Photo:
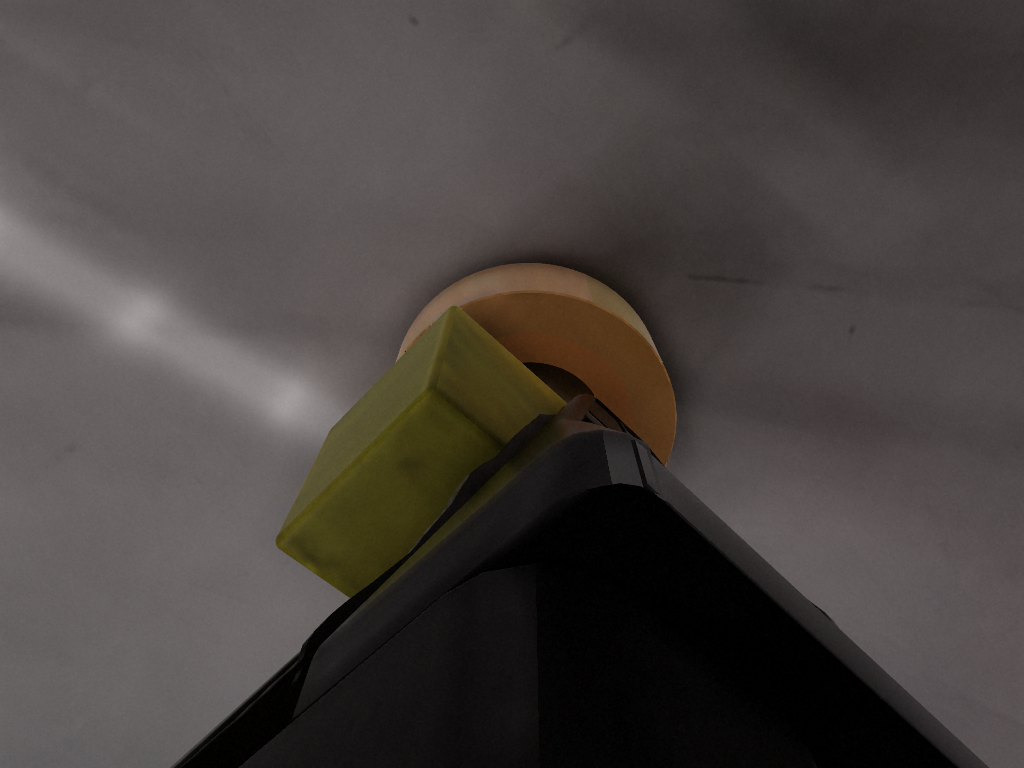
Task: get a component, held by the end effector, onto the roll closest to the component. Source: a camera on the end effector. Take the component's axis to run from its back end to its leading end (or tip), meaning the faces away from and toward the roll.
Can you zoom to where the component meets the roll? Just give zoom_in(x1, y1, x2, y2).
zoom_in(180, 80, 790, 690)
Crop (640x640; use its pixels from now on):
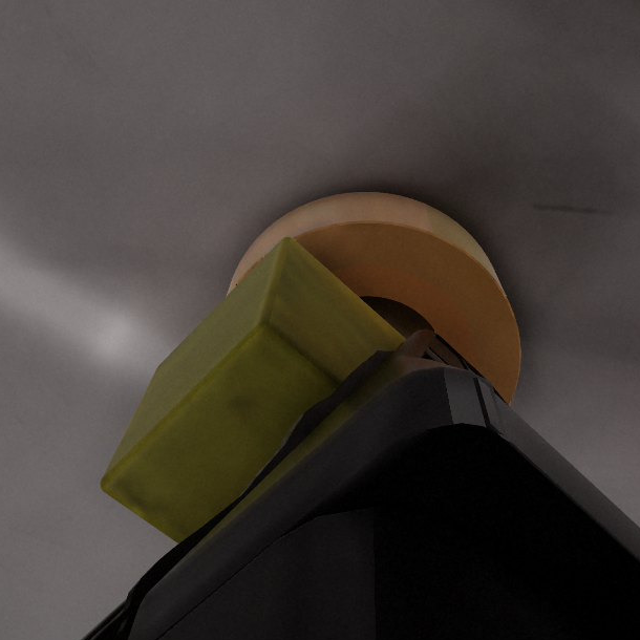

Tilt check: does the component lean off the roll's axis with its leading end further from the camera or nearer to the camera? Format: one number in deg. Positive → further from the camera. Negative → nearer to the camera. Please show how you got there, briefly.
Leading end at [363, 421]
10 mm back along its center line: [363, 460]
If it were straight, that would be at [364, 461]
The difference has a component of 0.8 px nearer to the camera
At about 5.76 px/mm, that's 0.8 / 5.76 = 0.1 mm
Its back end leans asin(0.1 / 10) = 1° that way, so its leading end points further from the camera
Answer: 1

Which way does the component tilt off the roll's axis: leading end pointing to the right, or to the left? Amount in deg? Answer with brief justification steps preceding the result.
Leading end at [363, 421]
10 mm back along its center line: [363, 460]
If it were straight, that would be at [364, 461]
The difference has a component of 0.9 px to the left
At about 7.05 px/mm, that's 0.9 / 7.05 = 0.1 mm
Its back end leans asin(0.1 / 10) = 1° that way, so its leading end points to the right
Answer: right, 1°

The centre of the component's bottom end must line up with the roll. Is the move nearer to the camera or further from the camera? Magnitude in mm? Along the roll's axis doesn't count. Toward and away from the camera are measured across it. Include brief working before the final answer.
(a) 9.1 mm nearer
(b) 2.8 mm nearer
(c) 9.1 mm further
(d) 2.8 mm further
Leading end at [363, 421], roll at [366, 368]
Gap along the axis ≈ 11.5 mm
Pushed straight on, it lands at [361, 383]
Its miss has a component of 14.5 px further from the camera
Scale that way ≈ 5.2 px/mm
Offset = 14.5 / 5.2 = 2.8 mm
Answer: b

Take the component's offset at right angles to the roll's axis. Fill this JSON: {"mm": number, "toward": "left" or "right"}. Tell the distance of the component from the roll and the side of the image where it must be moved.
{"mm": 0.9, "toward": "right"}

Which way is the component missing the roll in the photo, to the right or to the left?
It's missing it to the left.

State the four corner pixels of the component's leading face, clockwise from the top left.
[287, 231], [558, 472], [423, 574], [154, 367]

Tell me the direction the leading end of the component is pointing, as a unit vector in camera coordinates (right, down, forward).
[0.01, -0.42, 0.91]

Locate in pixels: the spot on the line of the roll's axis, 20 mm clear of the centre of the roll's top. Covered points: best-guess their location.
[369, 438]
